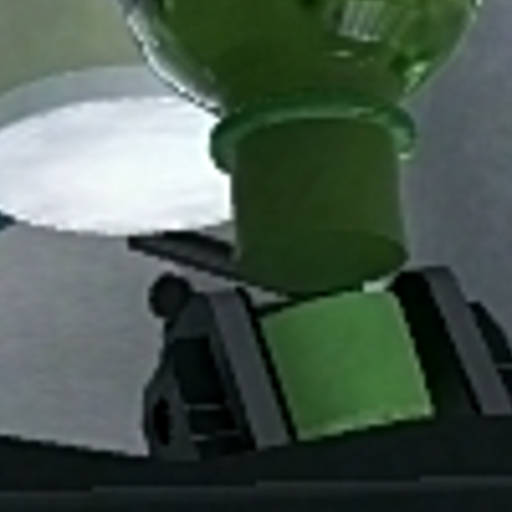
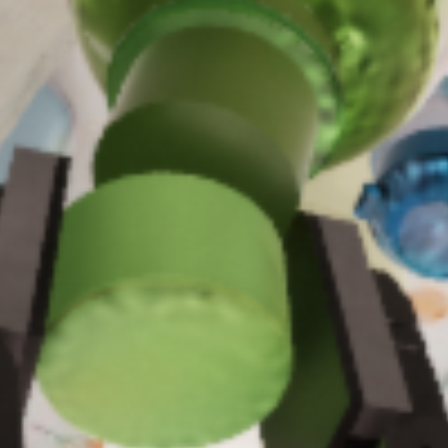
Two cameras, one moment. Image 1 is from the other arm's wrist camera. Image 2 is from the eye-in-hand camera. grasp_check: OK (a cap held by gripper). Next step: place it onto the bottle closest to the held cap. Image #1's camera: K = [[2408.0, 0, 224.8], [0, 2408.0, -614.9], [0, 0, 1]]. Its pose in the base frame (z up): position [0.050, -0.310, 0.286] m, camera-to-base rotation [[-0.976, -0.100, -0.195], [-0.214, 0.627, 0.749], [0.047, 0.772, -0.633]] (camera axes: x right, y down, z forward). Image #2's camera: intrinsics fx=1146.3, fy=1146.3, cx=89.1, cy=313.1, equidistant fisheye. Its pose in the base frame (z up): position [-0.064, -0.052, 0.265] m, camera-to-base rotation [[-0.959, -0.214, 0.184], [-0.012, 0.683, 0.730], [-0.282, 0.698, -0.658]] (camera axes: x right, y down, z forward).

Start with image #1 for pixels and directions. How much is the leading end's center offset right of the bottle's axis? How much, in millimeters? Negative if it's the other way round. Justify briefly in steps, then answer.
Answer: Leading end at [305, 330], bottle at [321, 262]
Gap along the axis ≈ 8.1 mm
Pushed straight on, it lands at [301, 275]
Its miss has a component of 20.5 px left
Scale that way ≈ 6.64 px/mm
Offset = 20.5 / 6.64 = 3.1 mm
So: -3.1
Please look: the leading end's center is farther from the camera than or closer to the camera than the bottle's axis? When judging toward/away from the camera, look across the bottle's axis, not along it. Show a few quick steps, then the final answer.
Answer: Image #1: leading end at [305, 330], bottle at [321, 262]
Image #2: leading end at [162, 265], bottle at [193, 188]
Let g be the gap along the axis, d the offset away from image #1's camera, and s the offset to the right in image #1
s ≈ -3.1 mm
In image #1 it looks 9.4 mm out along the axis: 0.94 g + 0.33 d = 9.4
In image #2 it looks 10.0 mm out along the axis: 0.66 g + 0.68 d - 0.33 s = 10.0
Solving: g = 8.1 mm, d = 5.3 mm
So: Farther
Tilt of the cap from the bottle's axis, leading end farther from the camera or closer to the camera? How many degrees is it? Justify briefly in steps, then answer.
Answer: If it were straight, the cap would be seen about 72° from end-on
It's seen about 75° from end-on
Its rear end leans 75 - 72 = 3° farther from the camera, so its leading end points closer to the camera
So: 3 deg closer
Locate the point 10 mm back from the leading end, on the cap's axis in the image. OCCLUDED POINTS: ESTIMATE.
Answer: [325, 397]
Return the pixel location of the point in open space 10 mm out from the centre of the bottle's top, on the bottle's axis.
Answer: [326, 330]
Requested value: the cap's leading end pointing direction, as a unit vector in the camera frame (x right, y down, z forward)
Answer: [-0.28, -0.76, 0.58]
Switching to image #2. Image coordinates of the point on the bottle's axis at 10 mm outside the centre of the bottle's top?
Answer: [174, 242]
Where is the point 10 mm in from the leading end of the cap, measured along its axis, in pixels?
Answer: [162, 326]
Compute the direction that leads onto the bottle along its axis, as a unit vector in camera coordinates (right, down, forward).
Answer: [0.28, -0.70, 0.66]
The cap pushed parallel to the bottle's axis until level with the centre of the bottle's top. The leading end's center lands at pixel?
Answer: [178, 222]
